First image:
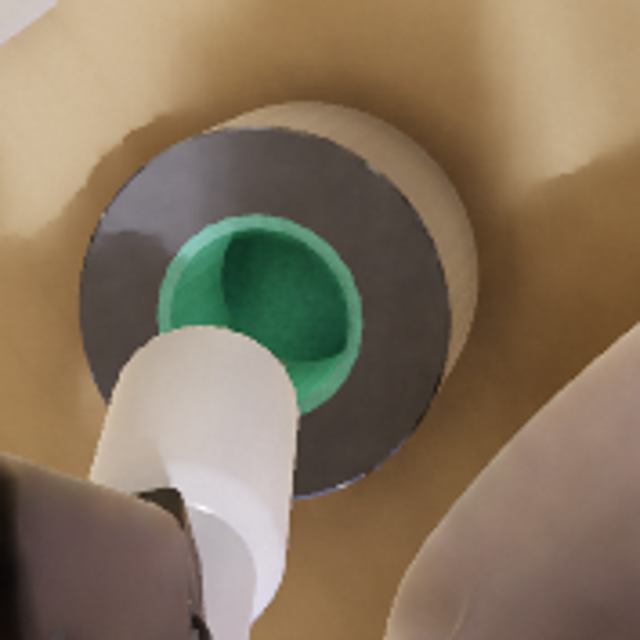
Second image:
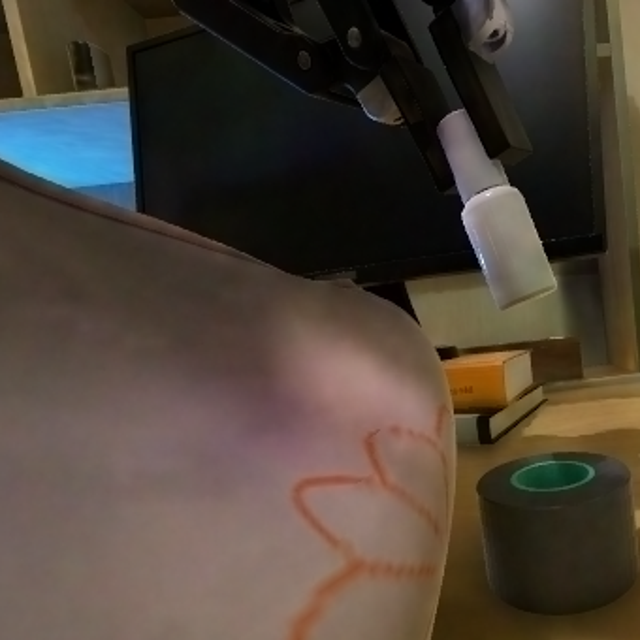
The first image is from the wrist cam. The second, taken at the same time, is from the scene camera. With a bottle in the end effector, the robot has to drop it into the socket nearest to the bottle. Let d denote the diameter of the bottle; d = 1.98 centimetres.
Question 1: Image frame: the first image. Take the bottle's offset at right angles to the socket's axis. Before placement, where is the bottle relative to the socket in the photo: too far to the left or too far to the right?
It's too far to the right.

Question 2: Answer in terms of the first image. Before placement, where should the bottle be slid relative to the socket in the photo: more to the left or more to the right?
It should be slid more to the left.

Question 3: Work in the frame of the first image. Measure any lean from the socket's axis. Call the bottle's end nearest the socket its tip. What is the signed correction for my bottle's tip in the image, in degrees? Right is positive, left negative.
10°

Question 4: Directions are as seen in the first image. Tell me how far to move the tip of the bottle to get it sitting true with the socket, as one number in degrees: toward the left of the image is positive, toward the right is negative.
-10°

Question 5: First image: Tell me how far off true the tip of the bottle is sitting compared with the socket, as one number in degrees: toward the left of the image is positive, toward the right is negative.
10°

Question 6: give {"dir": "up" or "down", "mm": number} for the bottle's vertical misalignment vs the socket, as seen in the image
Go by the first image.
{"dir": "up", "mm": 3.9}

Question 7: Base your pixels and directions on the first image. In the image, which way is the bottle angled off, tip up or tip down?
Tip up

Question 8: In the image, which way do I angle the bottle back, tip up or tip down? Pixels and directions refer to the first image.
Tip down
